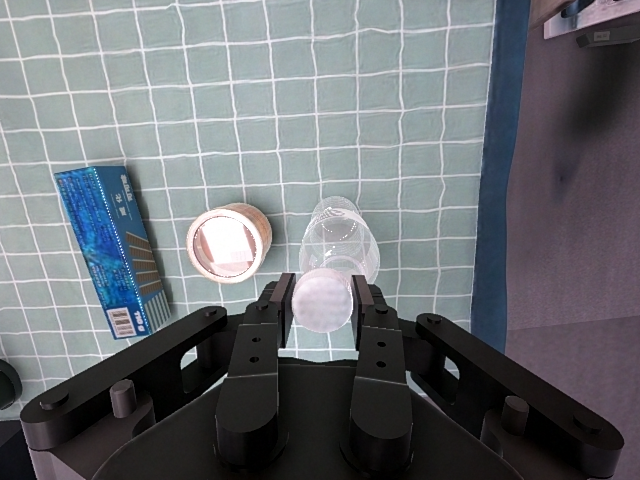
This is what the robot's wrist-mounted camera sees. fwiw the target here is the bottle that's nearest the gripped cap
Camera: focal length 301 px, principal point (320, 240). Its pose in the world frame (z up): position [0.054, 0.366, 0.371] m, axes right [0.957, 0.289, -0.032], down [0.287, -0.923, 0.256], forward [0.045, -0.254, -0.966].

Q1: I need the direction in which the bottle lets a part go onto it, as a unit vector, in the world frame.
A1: [0.00, 0.00, -1.00]

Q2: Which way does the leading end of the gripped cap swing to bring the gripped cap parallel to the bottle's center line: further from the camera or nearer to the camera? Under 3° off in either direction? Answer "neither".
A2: neither

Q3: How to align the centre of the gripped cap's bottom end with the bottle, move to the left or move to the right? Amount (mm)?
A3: 10 mm right

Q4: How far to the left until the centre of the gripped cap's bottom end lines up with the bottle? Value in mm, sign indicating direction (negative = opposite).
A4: -10

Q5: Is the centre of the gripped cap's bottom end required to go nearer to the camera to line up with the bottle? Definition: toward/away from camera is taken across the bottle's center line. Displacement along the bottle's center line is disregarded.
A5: No

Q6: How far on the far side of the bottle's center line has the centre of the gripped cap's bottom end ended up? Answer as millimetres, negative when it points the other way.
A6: -3

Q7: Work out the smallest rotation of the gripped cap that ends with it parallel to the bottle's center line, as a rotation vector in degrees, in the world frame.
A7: [0, -1, 0]

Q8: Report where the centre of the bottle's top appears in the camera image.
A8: (341, 288)

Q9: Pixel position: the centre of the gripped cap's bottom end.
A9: (322, 294)

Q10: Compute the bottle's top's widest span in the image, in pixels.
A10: 46

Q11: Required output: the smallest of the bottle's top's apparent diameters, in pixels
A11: 42

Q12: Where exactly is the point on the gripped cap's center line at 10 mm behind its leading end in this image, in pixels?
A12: (322, 302)

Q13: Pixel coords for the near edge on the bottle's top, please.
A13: (341, 266)

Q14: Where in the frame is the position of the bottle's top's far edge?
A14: (341, 308)

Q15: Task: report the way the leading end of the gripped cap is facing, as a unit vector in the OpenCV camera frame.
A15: [0.02, -0.26, 0.97]

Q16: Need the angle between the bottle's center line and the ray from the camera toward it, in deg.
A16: 24

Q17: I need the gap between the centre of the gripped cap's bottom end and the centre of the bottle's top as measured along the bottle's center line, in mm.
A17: 14

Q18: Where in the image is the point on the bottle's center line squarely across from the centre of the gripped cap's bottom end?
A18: (342, 299)

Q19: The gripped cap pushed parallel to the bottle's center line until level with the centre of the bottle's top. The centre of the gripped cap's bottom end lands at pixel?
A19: (323, 283)
